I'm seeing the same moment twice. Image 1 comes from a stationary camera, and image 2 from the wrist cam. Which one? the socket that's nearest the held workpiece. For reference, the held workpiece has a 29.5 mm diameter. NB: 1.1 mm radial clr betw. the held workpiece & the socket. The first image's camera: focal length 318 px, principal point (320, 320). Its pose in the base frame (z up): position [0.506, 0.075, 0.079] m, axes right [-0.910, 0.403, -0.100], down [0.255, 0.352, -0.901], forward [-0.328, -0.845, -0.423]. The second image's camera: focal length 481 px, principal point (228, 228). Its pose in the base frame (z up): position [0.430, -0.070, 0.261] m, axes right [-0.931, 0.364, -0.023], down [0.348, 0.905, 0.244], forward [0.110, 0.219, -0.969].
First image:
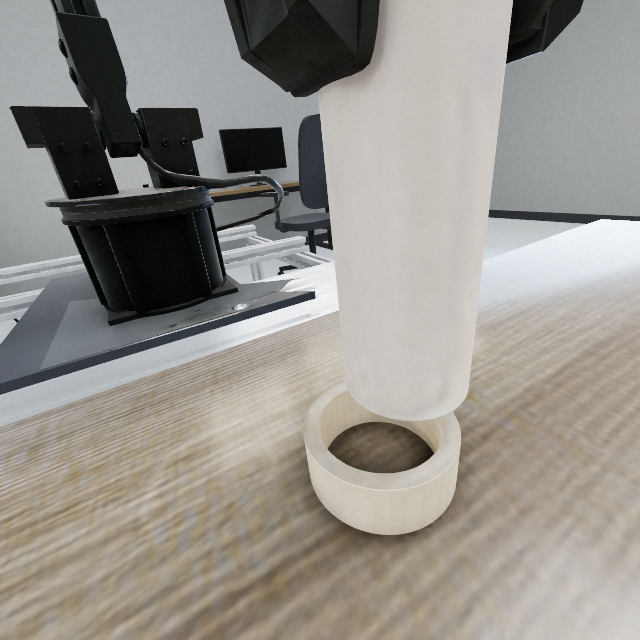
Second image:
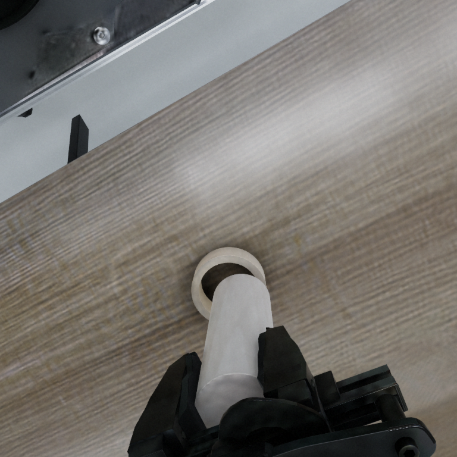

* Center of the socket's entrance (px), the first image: (378, 420)
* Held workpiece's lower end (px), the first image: (404, 379)
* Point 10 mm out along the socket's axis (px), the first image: (377, 390)
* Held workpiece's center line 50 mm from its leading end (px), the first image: (405, 160)
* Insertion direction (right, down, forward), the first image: [0.10, 0.90, 0.42]
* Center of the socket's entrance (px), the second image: (228, 291)
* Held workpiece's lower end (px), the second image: (241, 300)
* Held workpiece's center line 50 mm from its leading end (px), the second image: (240, 348)
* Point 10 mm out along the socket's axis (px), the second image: (228, 298)
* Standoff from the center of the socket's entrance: 12.5 mm
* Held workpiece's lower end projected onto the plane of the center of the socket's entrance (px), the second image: (241, 291)
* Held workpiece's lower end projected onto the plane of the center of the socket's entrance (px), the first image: (403, 417)
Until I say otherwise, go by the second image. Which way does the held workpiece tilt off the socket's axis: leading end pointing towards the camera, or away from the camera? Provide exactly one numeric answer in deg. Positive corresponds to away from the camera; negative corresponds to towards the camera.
-1.1
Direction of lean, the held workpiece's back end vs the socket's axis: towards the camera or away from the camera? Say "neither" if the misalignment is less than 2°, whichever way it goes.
neither
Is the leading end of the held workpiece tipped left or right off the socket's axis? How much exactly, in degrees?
Right, 0.8°
